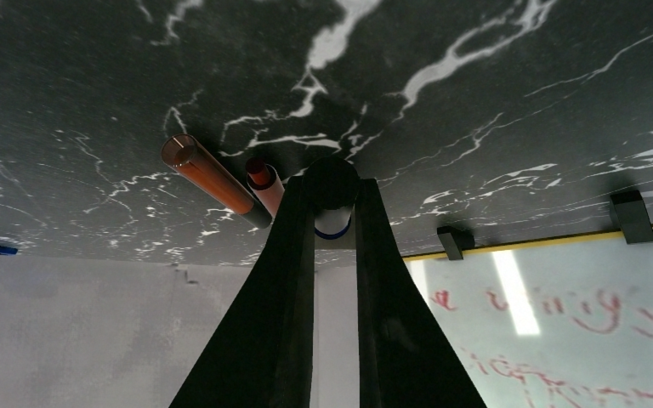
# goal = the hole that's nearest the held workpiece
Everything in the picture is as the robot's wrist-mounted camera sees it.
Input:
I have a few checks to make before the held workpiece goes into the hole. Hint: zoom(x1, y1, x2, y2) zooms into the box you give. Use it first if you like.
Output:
zoom(280, 150, 390, 260)
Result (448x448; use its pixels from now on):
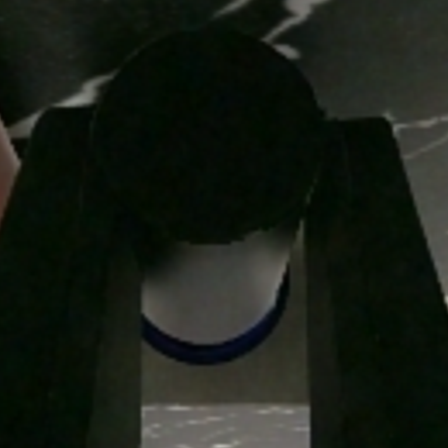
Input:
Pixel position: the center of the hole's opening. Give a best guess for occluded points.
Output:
[204, 278]
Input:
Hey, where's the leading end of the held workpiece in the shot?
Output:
[204, 271]
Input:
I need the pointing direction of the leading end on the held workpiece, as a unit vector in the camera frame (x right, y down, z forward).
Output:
[0.01, 0.29, 0.96]
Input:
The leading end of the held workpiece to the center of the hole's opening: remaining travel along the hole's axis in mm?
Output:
Unclear from nearly end-on: roughly 7 to 20 mm. A side view would settle it.
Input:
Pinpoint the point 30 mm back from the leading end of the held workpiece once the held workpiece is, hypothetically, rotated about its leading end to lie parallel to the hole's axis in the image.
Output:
[209, 245]
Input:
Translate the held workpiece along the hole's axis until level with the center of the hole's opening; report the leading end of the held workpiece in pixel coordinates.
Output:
[203, 279]
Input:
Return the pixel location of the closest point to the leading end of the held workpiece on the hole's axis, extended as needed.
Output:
[205, 270]
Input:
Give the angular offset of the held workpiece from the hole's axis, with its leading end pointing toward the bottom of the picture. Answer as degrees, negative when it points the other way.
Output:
10
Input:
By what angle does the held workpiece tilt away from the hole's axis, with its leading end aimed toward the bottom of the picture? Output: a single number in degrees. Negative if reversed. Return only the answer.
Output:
10
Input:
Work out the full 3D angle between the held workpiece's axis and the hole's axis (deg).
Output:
10°
